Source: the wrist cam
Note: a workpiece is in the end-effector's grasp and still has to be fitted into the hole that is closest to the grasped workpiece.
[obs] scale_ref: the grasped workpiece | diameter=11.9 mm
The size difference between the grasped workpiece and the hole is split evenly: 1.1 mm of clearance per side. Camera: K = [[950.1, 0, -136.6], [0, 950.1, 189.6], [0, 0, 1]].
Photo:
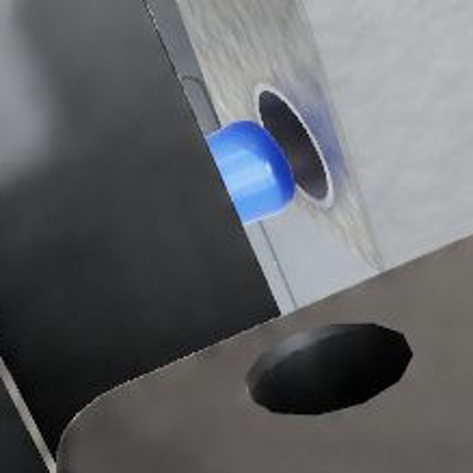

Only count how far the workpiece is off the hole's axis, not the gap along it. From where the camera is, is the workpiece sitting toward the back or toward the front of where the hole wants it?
back
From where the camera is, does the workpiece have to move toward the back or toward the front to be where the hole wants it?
front
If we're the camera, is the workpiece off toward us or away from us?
away from us
